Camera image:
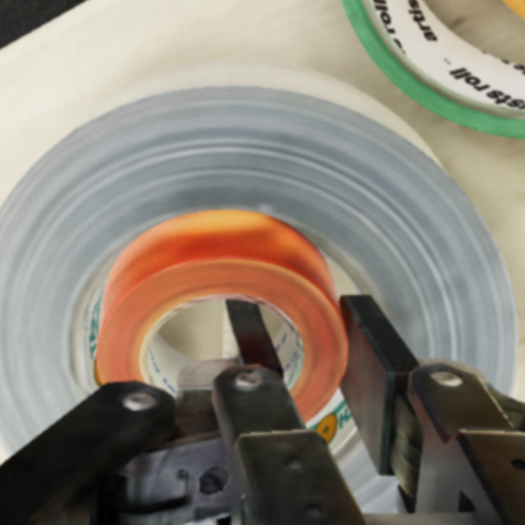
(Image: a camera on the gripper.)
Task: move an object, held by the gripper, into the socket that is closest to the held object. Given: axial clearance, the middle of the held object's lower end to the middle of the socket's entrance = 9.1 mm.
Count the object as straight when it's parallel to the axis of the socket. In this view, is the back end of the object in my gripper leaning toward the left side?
No
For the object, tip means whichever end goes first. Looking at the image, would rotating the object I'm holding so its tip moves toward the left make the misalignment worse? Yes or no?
Yes
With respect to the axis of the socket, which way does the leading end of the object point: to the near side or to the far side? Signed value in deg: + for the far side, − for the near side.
-10
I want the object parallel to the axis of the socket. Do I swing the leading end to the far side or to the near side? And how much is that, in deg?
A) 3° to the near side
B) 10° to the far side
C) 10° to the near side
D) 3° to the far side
B
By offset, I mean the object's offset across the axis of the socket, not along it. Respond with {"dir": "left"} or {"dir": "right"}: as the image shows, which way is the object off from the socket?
{"dir": "left"}
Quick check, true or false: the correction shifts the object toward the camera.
False
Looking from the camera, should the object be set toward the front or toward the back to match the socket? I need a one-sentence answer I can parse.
It should be set toward the back.
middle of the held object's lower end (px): (218, 307)
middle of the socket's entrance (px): (226, 361)
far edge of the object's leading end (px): (203, 394)
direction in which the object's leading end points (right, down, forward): [-0.01, -0.51, 0.86]
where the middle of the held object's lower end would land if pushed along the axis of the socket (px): (221, 291)
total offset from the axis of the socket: 19.4 mm
